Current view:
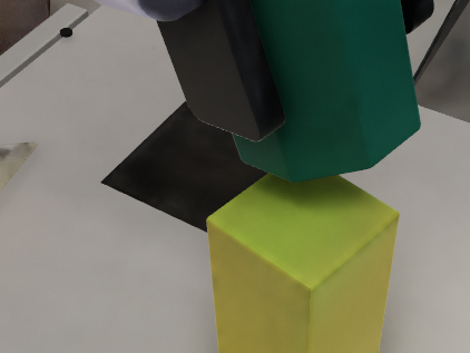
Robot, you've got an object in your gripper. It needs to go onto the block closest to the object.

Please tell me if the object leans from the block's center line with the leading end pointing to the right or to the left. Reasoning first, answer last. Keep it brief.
Leading end at (328, 126)
20 mm back along its center line: (306, 39)
If it were straight, that would be at (333, 44)
The difference has a component of 26.7 px to the left
At about 5.16 px/mm, that's 26.7 / 5.16 = 5.2 mm
Its top leans asin(5.2 / 20) = 15° that way, so its leading end points to the right
Answer: Right
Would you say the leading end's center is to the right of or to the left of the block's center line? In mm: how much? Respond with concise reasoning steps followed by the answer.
Leading end at (328, 126), block at (304, 214)
Gap along the axis ≈ 10.9 mm
Pushed straight on, it lands at (326, 165)
Its miss has a component of 20.1 px to the right
Scale that way ≈ 4.65 px/mm
Offset = 20.1 / 4.65 = 4.3 mm
Answer: 4.3 mm right
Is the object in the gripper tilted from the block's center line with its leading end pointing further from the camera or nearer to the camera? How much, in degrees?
6° nearer
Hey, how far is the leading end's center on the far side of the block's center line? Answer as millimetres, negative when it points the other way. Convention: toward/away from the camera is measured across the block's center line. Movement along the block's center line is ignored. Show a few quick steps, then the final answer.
Leading end at (328, 126), block at (304, 214)
Gap along the axis ≈ 10.9 mm
Pushed straight on, it lands at (326, 165)
Its miss has a component of 49.5 px further from the camera
Scale that way ≈ 3.21 px/mm
Offset = 49.5 / 3.21 = 15.4 mm
Answer: 15.4
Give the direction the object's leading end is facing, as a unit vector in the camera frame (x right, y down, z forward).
[0.20, 0.69, 0.69]
